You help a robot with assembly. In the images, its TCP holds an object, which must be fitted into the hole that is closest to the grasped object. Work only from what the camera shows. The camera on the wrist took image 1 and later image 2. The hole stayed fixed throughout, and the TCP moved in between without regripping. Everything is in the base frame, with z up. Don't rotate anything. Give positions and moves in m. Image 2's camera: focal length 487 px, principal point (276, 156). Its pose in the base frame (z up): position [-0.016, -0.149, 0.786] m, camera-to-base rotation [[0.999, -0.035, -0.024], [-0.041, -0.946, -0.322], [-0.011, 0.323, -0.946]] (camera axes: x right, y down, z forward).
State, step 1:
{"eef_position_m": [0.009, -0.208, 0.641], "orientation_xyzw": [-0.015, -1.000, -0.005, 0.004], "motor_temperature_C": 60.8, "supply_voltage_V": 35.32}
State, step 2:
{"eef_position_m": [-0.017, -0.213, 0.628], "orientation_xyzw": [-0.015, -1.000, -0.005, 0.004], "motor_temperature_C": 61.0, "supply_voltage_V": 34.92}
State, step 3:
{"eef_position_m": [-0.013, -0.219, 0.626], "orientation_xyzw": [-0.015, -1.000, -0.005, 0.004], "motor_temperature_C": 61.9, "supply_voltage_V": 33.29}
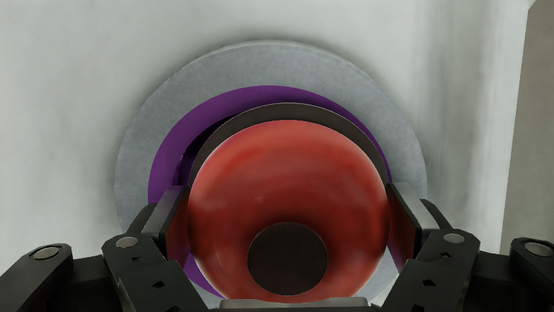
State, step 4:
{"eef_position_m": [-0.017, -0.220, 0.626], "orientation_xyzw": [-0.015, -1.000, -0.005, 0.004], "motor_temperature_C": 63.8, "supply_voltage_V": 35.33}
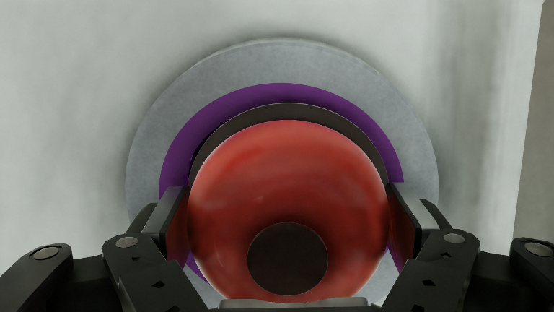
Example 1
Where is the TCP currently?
[-0.017, -0.220, 0.626]

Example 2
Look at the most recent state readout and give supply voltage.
35.33 V

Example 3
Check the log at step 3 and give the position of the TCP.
[-0.013, -0.219, 0.626]

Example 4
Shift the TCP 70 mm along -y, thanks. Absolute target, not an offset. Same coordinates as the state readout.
[-0.017, -0.290, 0.626]
